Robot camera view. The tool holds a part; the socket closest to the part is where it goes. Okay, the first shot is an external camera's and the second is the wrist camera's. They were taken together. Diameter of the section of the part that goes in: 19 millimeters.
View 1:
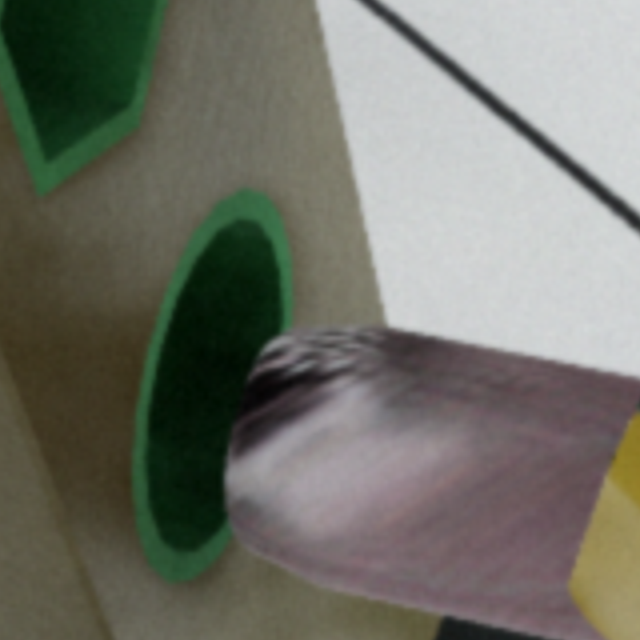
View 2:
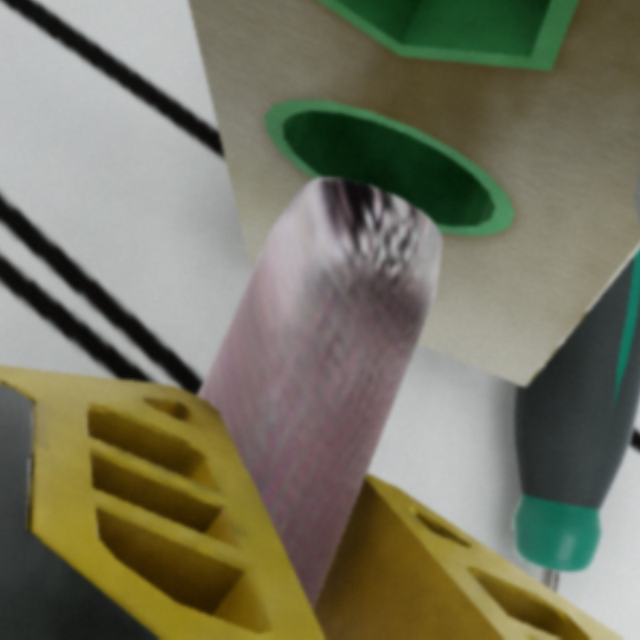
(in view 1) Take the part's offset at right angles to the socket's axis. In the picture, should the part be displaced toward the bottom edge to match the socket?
No
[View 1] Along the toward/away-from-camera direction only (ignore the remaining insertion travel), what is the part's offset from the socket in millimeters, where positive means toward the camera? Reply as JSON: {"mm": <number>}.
{"mm": -4.3}
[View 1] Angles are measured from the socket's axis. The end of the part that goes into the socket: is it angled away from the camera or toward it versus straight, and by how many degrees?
Toward the camera, 1.8°
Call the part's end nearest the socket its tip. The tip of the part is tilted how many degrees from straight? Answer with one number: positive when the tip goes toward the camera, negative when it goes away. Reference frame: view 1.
+1.8°
